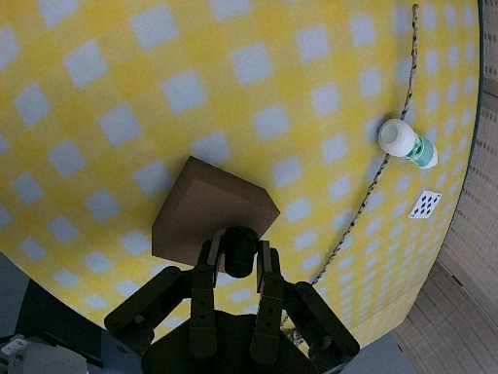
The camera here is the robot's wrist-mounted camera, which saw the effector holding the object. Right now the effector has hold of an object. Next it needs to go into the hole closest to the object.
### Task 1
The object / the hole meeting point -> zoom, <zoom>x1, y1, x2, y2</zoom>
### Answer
<zoom>190, 170, 290, 270</zoom>
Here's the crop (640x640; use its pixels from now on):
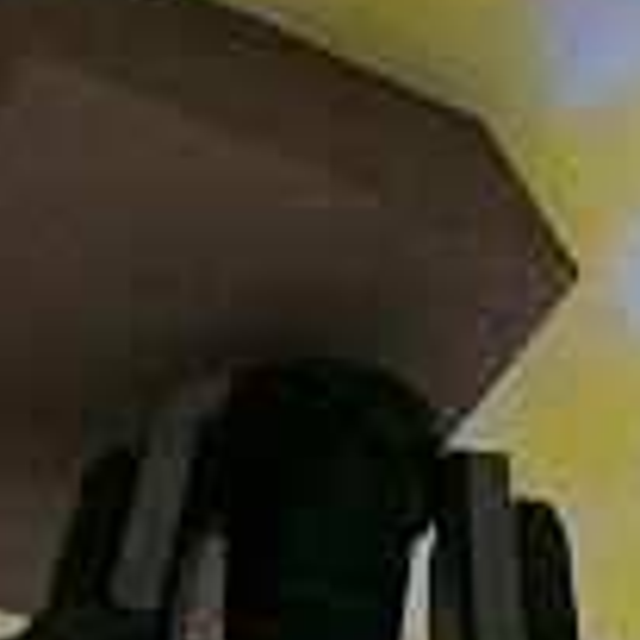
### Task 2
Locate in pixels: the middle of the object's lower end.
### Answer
x=328, y=447
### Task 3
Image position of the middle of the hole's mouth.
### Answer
x=249, y=455
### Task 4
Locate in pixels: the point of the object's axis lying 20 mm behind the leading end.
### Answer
x=317, y=561
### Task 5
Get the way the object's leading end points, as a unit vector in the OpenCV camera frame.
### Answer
[0.04, -0.51, 0.86]
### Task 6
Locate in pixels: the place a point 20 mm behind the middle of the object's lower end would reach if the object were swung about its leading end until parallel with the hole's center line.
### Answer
x=373, y=561
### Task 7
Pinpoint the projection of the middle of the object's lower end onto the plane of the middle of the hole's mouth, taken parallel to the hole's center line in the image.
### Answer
x=309, y=397
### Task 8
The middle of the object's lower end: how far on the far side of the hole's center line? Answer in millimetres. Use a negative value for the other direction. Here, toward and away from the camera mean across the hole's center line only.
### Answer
-6
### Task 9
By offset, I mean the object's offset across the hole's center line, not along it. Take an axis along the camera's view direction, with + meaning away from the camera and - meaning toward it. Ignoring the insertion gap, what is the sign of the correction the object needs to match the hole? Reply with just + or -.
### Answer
+
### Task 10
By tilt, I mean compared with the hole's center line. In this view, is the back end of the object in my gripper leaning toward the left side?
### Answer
Yes
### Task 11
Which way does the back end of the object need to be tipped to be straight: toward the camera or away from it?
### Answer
The back end needs to be tipped away from the camera.
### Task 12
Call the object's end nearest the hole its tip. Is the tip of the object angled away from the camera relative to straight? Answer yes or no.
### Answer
yes
